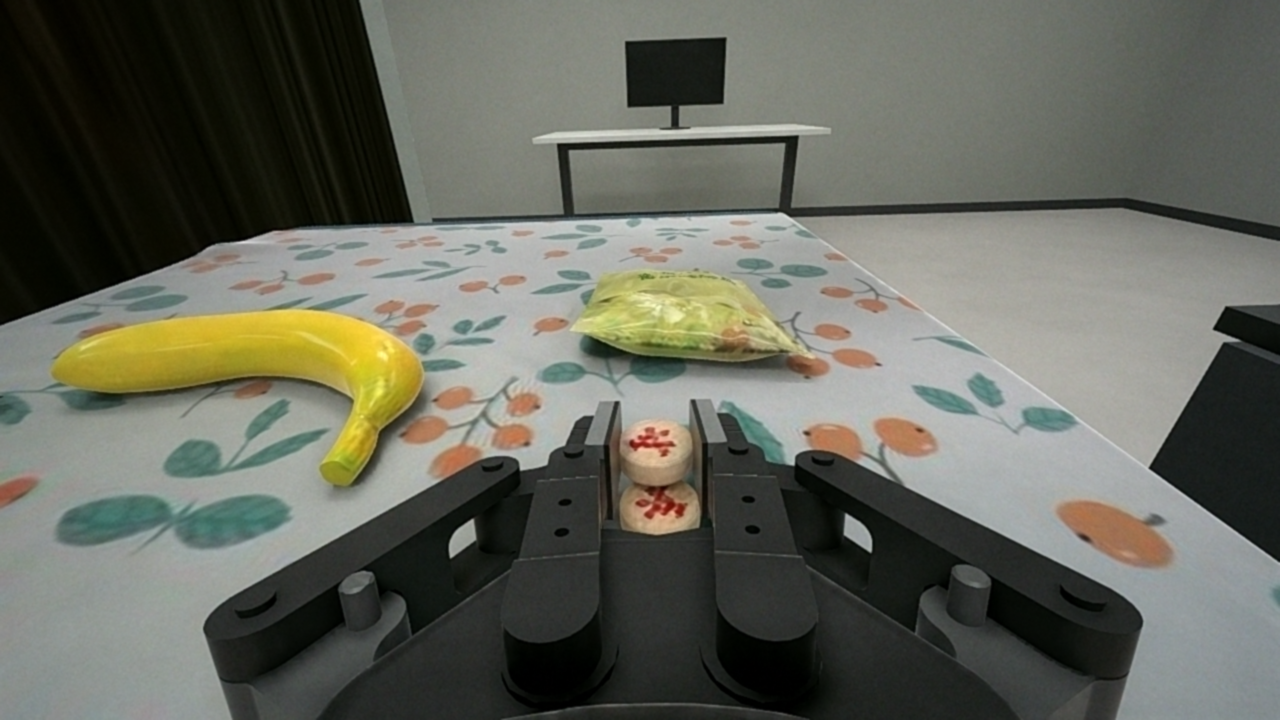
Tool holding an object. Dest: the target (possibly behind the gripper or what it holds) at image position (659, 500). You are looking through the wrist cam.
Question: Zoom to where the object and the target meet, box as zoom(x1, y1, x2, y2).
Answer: zoom(550, 420, 730, 600)
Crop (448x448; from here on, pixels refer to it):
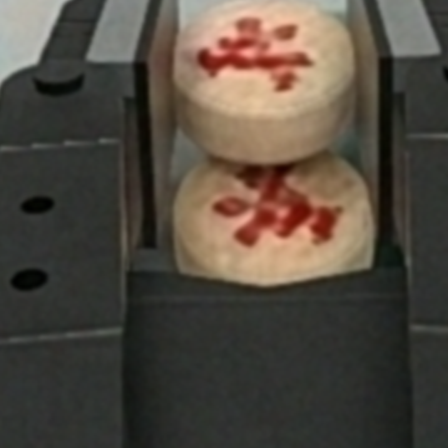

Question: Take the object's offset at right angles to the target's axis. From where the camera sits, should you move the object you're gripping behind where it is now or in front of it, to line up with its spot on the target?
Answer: In front

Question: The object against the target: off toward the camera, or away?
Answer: away

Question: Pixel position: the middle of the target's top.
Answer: [273, 200]

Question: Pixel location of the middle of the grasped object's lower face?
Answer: [265, 105]

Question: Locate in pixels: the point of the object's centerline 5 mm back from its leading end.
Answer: [264, 75]

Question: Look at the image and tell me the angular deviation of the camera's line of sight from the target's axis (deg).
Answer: 45.8 deg

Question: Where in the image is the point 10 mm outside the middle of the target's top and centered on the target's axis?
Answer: [272, 137]

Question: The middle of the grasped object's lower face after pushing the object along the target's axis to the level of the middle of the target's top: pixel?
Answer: [265, 120]
